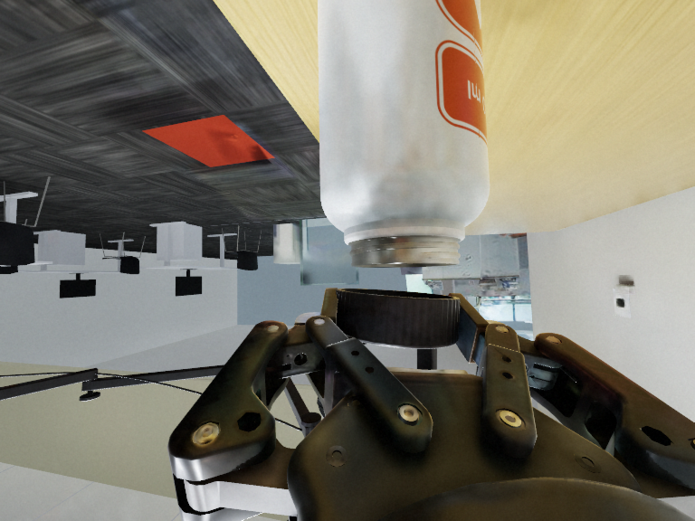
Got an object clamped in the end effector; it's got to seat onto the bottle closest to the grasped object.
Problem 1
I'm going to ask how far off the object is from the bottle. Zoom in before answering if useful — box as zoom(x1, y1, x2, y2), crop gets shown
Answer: zoom(300, 240, 500, 440)
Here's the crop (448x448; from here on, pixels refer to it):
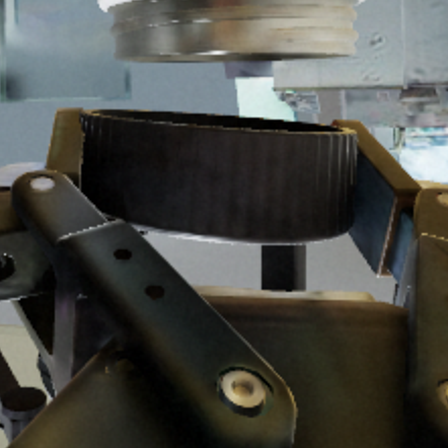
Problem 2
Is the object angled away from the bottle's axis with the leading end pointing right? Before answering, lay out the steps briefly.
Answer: Leading end at [213, 119]
30 mm back along its center line: [206, 239]
If it were straight, that would be at [216, 239]
The difference has a component of 9.5 px left
At about 4.05 px/mm, that's 9.5 / 4.05 = 2.3 mm
Its back end leans asin(2.3 / 30) = 4° that way, so its leading end points right
Answer: yes
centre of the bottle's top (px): [230, 58]
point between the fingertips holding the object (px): [200, 136]
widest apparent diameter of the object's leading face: 279 px
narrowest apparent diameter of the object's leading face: 15 px
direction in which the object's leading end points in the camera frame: [0.07, -1.00, 0.05]
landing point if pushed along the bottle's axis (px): [212, 59]
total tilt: 5°
